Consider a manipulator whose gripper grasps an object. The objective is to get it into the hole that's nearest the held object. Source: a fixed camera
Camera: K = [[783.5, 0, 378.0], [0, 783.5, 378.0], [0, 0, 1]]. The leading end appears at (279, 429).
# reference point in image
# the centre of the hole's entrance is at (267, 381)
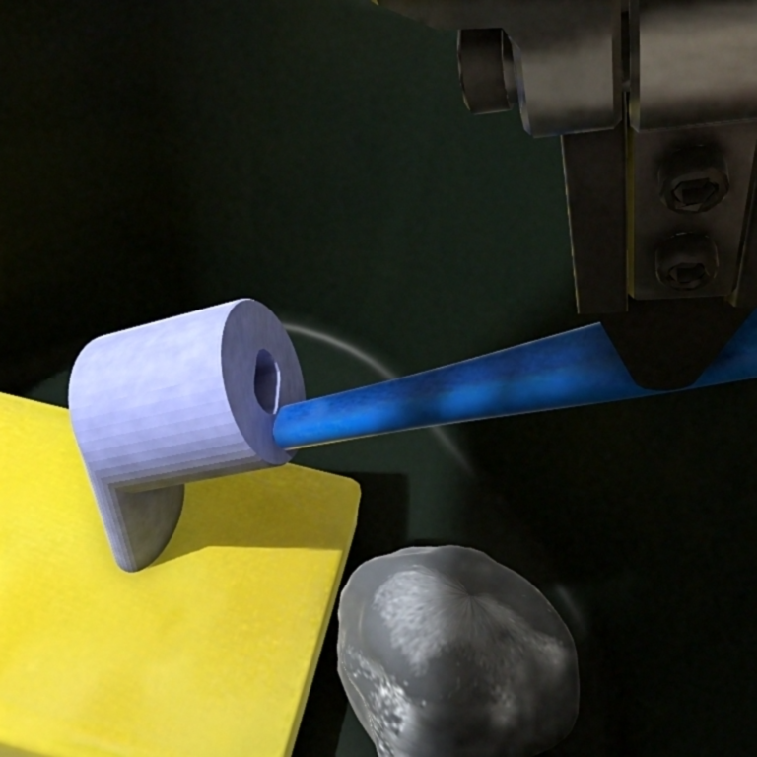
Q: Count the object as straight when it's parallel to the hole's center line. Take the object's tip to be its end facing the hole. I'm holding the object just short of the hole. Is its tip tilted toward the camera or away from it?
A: Away from the camera.
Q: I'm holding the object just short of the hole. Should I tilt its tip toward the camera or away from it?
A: Toward the camera.
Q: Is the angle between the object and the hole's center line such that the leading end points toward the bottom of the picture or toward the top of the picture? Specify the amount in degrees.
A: down, 1.2°
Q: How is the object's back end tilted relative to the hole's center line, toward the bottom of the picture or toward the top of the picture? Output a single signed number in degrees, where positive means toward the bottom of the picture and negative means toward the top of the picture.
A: -1.2
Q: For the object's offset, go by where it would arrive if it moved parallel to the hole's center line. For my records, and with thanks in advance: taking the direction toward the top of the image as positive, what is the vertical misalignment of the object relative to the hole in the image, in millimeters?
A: -10 mm
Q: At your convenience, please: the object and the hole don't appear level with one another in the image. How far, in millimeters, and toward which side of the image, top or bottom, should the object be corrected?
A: Toward the top, 10 mm
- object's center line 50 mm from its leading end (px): (508, 380)
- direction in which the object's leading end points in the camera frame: [-0.82, 0.20, 0.54]
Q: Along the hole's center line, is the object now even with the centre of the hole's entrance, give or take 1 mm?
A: yes
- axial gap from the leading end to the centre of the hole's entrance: 0.1 cm
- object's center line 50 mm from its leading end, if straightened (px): (527, 380)
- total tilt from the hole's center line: 13.2°
